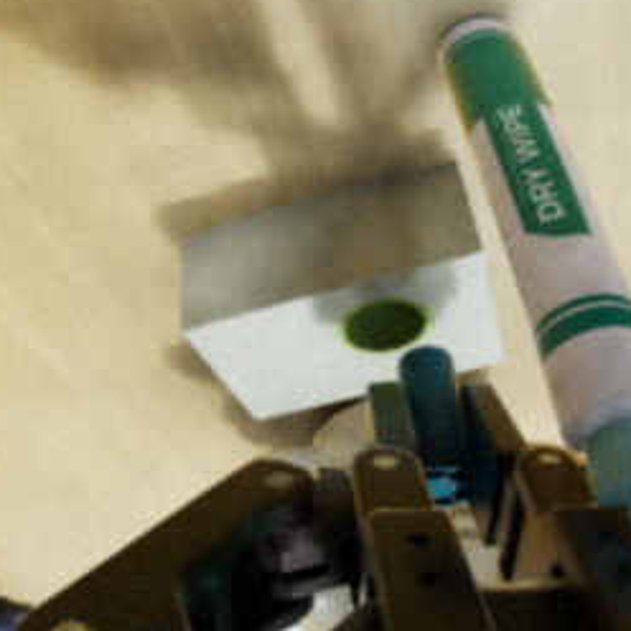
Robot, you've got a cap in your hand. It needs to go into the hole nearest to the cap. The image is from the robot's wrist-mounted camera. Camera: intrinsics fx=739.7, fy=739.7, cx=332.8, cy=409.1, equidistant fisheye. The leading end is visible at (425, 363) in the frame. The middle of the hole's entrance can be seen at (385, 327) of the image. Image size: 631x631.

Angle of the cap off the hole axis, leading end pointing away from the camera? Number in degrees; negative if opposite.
7
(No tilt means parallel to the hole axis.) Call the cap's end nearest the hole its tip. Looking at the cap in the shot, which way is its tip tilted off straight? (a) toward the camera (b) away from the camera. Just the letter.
b
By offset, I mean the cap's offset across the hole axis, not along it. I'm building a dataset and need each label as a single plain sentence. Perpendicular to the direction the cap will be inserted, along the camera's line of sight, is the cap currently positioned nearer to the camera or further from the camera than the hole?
It is positioned further from the camera.
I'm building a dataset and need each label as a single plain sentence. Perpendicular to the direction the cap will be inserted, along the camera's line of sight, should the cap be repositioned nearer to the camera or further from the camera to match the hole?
It should be repositioned nearer to the camera.
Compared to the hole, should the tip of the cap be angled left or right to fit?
Left.
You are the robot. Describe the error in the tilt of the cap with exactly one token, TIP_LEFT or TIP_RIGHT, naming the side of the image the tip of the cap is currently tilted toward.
TIP_RIGHT
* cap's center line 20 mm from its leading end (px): (431, 431)
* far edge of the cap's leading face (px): (427, 380)
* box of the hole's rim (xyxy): [343, 302, 426, 351]
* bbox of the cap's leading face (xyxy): [397, 344, 454, 380]
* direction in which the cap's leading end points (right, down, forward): [0.01, -0.81, 0.58]
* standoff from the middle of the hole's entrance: 11.1 mm
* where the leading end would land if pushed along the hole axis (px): (418, 326)
